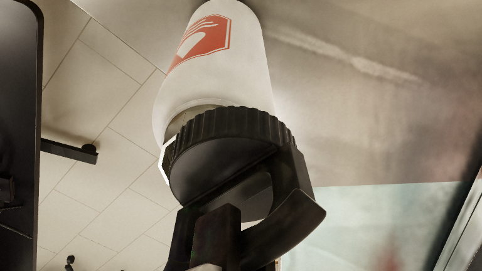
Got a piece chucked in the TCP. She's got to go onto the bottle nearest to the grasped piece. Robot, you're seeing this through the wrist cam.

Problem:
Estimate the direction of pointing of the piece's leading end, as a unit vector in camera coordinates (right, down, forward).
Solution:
[-0.01, -0.65, 0.76]
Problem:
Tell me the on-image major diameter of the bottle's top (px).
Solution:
102 px
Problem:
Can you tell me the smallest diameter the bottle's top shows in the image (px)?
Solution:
75 px
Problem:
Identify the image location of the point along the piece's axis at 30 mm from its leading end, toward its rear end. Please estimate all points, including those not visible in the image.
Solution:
[235, 198]
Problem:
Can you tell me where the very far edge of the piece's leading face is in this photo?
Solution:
[231, 194]
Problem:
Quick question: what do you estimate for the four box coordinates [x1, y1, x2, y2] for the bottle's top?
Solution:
[158, 126, 259, 201]
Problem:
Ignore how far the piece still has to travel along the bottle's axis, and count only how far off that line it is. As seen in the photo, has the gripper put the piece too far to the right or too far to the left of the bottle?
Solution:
It has put it too far to the right.
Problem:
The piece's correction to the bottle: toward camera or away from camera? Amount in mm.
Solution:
Away from camera, 17 mm.
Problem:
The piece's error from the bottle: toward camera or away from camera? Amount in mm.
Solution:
Toward camera, 17 mm.
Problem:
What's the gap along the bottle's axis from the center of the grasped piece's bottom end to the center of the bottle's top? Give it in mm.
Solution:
7 mm
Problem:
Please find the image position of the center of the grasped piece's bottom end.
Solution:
[235, 155]
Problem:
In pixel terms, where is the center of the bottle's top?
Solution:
[209, 167]
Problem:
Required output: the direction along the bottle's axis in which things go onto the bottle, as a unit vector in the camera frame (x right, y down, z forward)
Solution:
[0.00, -0.60, 0.80]
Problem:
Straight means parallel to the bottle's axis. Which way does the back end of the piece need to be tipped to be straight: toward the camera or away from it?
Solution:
The back end needs to be tipped toward the camera.
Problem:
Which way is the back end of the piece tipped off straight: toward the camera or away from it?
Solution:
The back end is tipped away from the camera.
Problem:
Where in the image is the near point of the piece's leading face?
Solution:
[241, 104]
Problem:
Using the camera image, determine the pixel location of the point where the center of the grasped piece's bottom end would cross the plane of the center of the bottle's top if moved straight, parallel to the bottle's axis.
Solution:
[235, 147]
